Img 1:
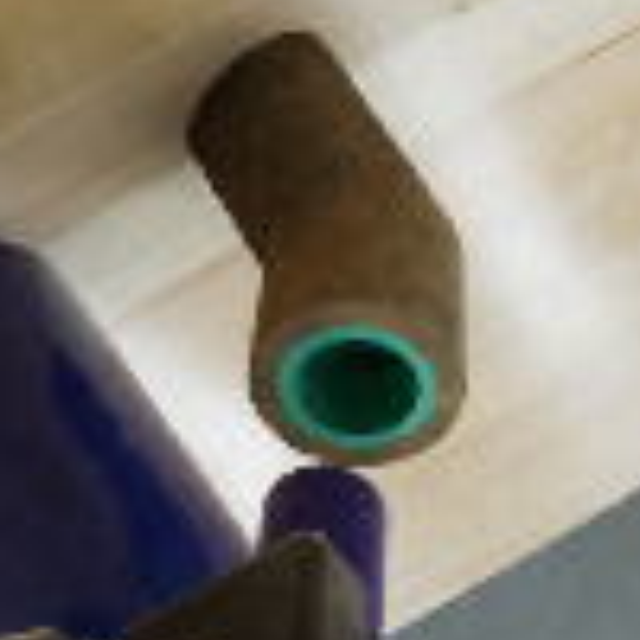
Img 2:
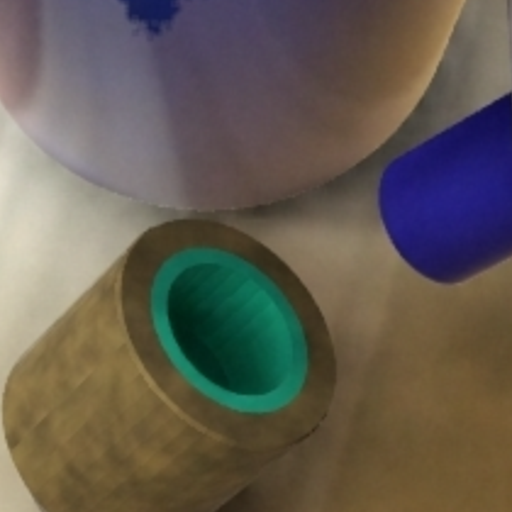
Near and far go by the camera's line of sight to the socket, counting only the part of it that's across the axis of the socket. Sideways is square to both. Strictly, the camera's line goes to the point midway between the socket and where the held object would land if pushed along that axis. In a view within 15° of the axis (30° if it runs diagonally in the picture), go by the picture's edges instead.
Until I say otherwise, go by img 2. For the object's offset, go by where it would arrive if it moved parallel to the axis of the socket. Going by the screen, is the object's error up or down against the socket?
The error is down on the screen.
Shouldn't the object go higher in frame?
Yes
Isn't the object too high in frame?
No
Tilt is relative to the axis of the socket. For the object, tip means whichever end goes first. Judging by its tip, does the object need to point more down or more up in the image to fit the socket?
down
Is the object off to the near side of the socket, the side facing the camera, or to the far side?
far
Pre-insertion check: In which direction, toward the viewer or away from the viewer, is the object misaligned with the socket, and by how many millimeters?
Away from the viewer, 2.8 mm
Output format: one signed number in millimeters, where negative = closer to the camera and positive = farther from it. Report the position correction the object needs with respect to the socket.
-2.8
